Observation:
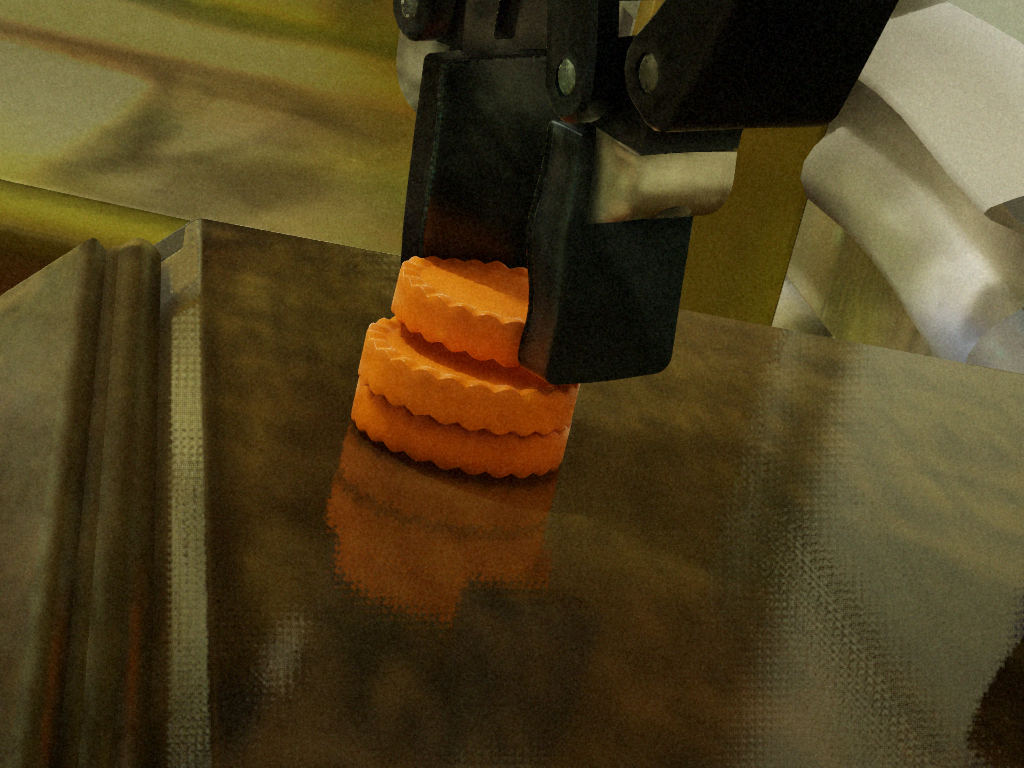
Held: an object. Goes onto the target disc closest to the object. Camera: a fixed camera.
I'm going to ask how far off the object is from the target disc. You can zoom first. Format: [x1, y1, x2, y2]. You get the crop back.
[300, 170, 700, 570]
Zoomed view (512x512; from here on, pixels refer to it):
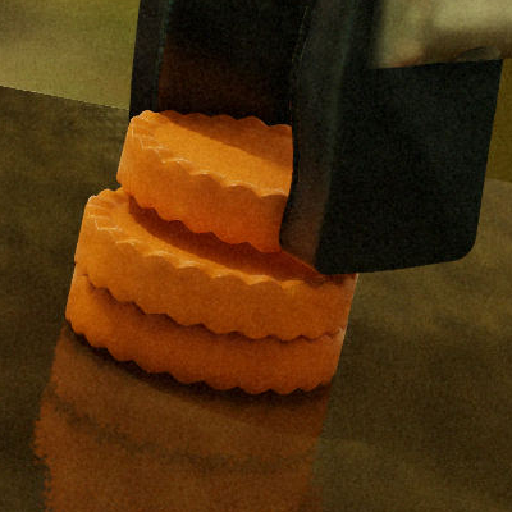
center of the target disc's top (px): [224, 232]
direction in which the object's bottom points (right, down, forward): [-0.24, 0.93, 0.28]
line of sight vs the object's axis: 75°
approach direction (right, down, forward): [-0.22, 0.93, 0.28]
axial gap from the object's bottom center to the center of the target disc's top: 2 mm
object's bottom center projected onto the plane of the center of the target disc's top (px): [248, 223]
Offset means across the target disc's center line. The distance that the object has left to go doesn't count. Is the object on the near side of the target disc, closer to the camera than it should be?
No
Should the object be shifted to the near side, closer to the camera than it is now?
Yes
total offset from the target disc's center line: 6 mm
